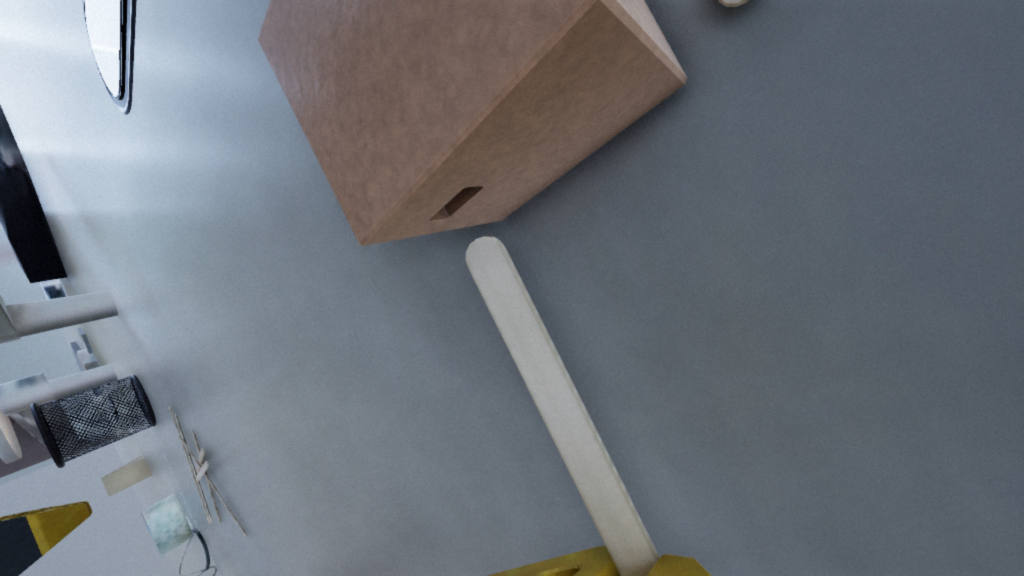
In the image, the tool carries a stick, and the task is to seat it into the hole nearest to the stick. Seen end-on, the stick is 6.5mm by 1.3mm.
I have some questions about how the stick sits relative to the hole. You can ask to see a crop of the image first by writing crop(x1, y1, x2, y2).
crop(270, 90, 580, 400)
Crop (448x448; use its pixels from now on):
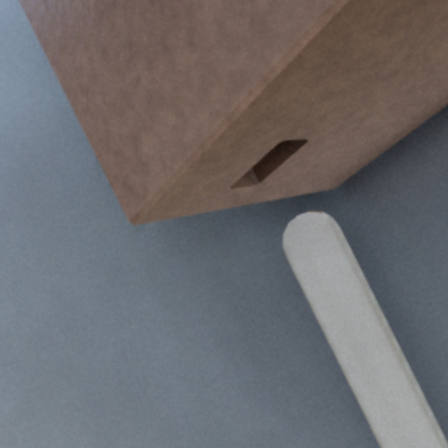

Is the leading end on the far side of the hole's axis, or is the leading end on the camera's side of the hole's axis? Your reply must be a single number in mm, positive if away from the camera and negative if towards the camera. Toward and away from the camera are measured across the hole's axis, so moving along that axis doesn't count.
-4

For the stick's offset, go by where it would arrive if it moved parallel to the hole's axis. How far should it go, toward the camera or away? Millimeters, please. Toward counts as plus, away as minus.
-4 mm

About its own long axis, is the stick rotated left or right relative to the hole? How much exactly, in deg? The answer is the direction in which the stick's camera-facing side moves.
16° right

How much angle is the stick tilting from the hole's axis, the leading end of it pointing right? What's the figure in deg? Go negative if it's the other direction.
+1
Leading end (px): (299, 215)
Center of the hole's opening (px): (268, 164)
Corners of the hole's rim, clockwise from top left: (227, 189), (281, 140), (310, 138), (257, 185)
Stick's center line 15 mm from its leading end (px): (365, 347)
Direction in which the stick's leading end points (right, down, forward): [-0.45, -0.89, 0.02]
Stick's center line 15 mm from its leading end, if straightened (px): (366, 346)
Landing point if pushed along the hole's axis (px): (267, 152)
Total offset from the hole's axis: 4 mm
